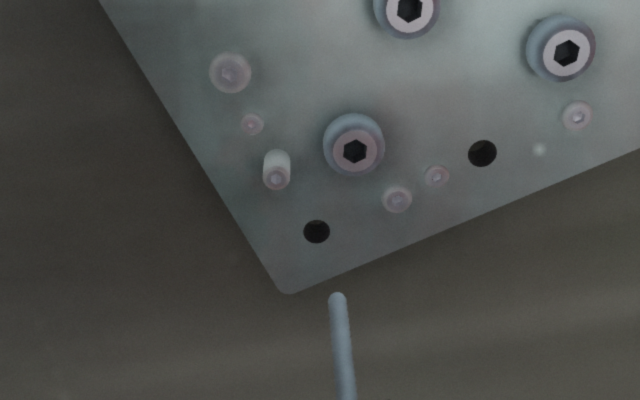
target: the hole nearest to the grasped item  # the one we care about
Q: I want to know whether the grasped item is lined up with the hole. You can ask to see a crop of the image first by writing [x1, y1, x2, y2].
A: [220, 130, 490, 400]
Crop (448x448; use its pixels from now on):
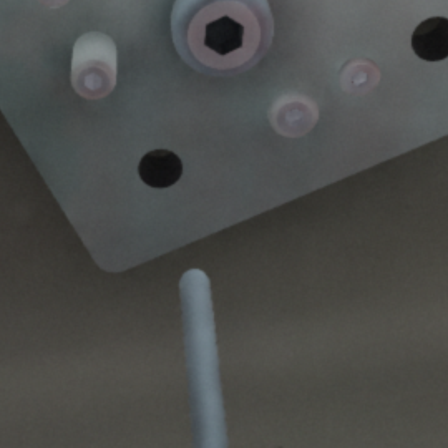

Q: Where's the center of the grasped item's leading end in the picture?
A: (194, 279)

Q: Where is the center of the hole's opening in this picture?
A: (160, 168)

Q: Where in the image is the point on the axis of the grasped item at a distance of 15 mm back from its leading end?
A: (202, 368)

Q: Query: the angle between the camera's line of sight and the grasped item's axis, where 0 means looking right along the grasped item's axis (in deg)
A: 35

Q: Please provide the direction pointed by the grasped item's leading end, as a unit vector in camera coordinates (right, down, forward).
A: [-0.04, -0.46, 0.89]

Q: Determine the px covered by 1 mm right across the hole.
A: 7.5

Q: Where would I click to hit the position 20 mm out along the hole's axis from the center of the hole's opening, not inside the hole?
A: (165, 249)

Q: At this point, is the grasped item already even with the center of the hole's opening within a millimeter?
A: No

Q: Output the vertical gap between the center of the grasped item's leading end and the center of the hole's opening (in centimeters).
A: 3.03

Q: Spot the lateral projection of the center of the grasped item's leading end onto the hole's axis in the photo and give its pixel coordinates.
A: (168, 299)

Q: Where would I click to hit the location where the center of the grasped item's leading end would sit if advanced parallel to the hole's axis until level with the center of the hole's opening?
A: (181, 151)

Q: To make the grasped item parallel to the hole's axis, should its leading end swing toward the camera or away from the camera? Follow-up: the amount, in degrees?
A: 1° away

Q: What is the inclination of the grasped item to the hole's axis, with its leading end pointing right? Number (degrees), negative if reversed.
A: 0

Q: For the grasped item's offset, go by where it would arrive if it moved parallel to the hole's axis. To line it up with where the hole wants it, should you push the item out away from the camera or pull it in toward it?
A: Push out

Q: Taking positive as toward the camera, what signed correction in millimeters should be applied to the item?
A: -2.4 mm

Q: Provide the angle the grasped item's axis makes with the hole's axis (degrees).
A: 1
